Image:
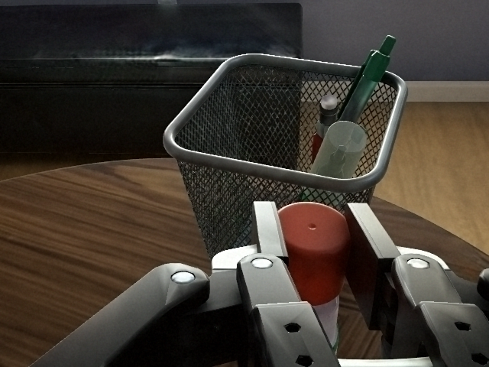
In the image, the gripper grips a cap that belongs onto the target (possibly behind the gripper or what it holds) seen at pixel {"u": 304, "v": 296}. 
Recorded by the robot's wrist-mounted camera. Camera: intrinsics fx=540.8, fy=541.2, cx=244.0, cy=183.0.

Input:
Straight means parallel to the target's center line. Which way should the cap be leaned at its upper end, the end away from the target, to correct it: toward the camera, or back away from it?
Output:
Toward the camera
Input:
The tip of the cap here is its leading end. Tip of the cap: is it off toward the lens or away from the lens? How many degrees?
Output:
Toward the lens, 3.9°
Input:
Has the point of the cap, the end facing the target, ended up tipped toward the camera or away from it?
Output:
Toward the camera
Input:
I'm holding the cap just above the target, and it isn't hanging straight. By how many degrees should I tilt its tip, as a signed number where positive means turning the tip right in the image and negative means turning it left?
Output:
4.4°
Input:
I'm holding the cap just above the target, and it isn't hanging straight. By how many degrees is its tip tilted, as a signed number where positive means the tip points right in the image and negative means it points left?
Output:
-4.4°
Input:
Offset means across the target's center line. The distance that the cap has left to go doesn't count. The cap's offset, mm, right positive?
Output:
-0.8 mm
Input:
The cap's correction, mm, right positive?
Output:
0.8 mm
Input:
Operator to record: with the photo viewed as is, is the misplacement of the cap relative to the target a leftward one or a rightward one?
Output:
Leftward
